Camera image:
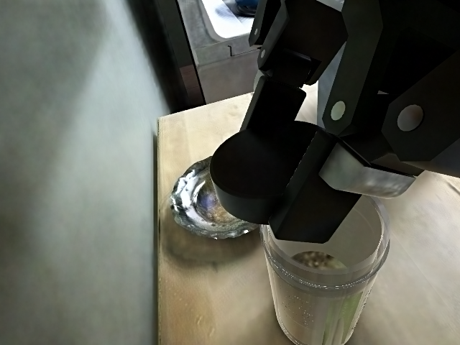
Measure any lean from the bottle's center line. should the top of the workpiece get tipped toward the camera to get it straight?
yes
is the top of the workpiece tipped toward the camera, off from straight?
no
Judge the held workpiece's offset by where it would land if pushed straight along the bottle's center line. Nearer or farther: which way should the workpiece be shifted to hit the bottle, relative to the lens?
Nearer
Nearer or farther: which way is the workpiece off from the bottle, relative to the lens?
Farther
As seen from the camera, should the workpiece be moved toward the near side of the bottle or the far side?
near
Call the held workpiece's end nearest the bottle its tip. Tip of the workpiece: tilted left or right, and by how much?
Right by 4°
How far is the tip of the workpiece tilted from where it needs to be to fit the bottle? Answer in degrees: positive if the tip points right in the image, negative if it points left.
+4°
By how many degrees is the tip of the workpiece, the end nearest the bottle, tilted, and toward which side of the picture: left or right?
4° to the right
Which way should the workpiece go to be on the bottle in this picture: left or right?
right
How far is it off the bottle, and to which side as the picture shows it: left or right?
17.5 mm to the left
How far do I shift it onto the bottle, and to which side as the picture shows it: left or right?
17.5 mm to the right
